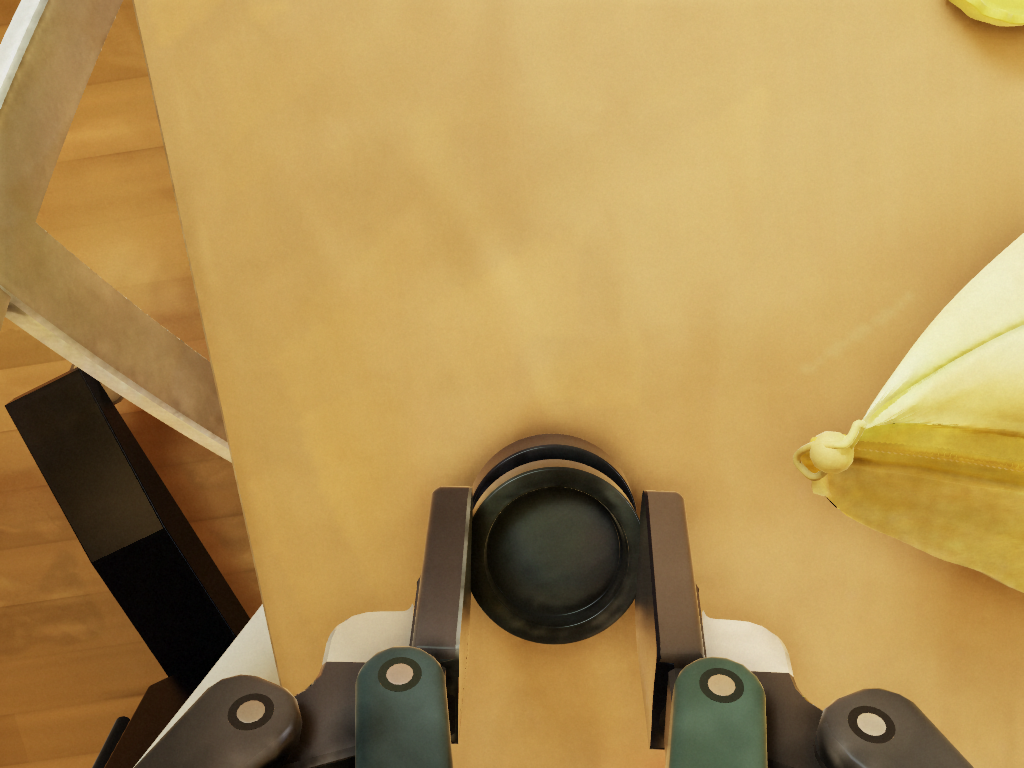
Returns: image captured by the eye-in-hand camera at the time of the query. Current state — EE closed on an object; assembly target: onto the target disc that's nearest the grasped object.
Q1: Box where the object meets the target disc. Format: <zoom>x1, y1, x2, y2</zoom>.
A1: <zoom>370, 390, 700, 720</zoom>
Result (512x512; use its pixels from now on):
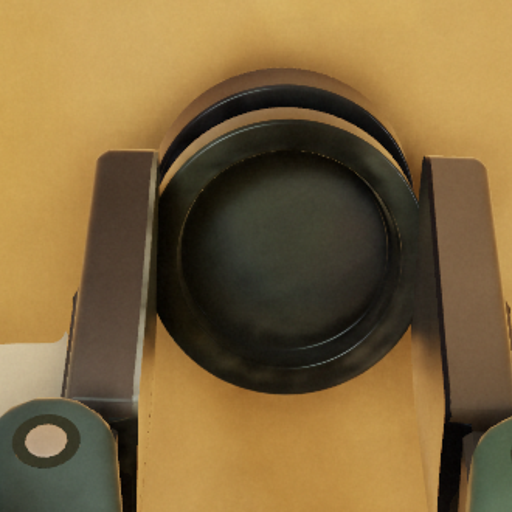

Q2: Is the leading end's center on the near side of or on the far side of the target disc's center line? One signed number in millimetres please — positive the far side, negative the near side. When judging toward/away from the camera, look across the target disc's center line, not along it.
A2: 0.8

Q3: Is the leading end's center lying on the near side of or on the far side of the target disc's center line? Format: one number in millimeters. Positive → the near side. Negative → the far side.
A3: -0.8

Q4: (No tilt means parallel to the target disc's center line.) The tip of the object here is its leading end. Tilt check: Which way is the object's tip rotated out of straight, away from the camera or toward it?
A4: The tip is rotated 8° away from the camera.

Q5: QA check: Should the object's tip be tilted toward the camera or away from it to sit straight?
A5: The tip should be tilted 8° toward the camera.

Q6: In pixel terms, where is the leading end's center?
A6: (284, 240)

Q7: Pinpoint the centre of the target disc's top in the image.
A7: (283, 212)

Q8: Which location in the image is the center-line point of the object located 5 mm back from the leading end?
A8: (286, 253)

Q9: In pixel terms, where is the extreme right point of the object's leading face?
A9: (420, 219)

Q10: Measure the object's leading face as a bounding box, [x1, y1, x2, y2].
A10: [147, 106, 421, 372]

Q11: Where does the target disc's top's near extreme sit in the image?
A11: (264, 86)

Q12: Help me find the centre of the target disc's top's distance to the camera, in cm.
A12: 19.6 cm

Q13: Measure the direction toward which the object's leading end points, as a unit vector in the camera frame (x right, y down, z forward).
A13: [-0.02, -0.13, 0.99]

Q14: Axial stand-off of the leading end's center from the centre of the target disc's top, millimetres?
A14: 6.4 mm

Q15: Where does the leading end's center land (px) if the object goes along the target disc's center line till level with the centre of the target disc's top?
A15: (280, 218)
